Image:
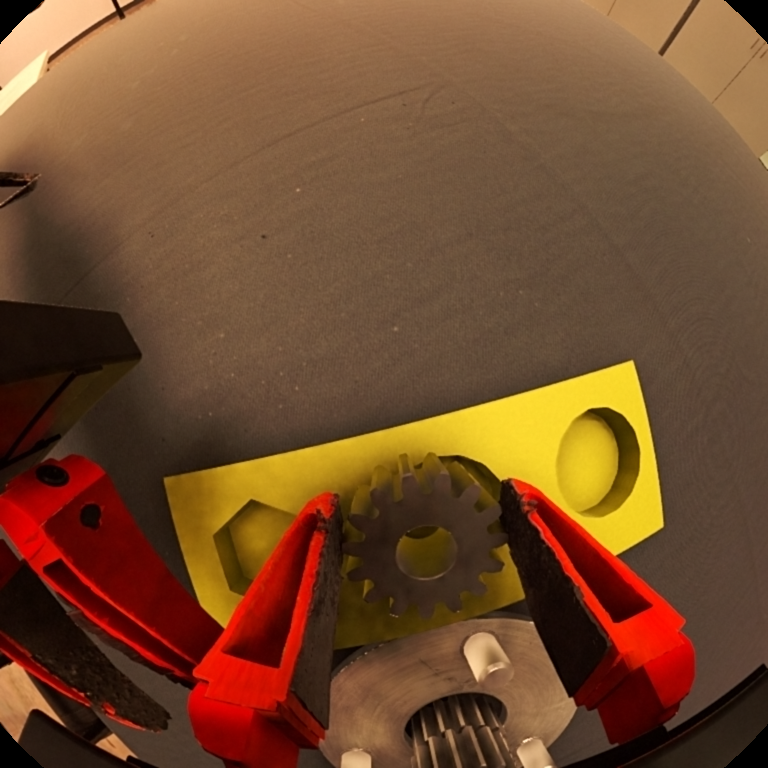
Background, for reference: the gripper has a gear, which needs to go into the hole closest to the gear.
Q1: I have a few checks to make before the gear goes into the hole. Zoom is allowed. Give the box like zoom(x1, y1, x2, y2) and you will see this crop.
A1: zoom(270, 340, 600, 670)
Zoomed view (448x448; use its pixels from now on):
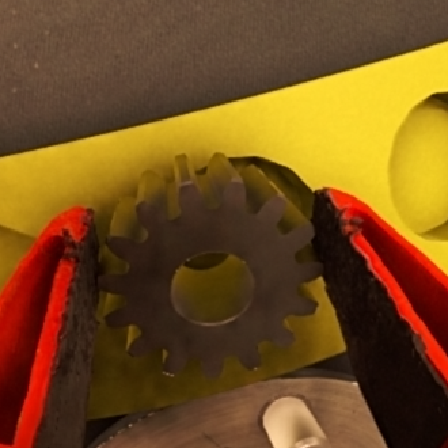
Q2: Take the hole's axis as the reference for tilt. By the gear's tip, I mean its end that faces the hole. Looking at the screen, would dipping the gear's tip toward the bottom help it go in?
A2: Yes
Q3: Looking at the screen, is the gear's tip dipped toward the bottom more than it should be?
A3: No
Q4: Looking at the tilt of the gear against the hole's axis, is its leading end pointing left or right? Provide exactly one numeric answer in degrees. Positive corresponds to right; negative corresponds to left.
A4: +2
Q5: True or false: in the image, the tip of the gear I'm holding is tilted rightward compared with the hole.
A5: True
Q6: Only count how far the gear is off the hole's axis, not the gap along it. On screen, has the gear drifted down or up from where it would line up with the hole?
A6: Up
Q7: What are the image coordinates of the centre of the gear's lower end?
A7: (201, 240)
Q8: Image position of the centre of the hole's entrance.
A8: (243, 242)
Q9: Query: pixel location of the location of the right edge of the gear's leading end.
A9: (291, 237)
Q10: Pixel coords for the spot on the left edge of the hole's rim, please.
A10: (154, 244)
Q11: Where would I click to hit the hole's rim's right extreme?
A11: (324, 235)
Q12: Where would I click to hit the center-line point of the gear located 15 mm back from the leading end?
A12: (207, 266)
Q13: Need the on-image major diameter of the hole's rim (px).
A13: 173 px
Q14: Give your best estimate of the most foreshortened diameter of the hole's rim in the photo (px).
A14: 161 px
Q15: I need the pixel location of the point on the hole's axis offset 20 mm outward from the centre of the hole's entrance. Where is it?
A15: (263, 262)
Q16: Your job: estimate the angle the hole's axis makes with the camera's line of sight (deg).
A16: 18°
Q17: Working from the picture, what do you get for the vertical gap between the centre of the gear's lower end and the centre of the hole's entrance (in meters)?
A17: 0.0061 m
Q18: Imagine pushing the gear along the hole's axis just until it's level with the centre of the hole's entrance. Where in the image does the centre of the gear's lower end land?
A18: (198, 235)
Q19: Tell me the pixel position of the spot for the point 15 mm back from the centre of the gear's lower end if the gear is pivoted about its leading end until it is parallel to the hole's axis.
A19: (211, 256)
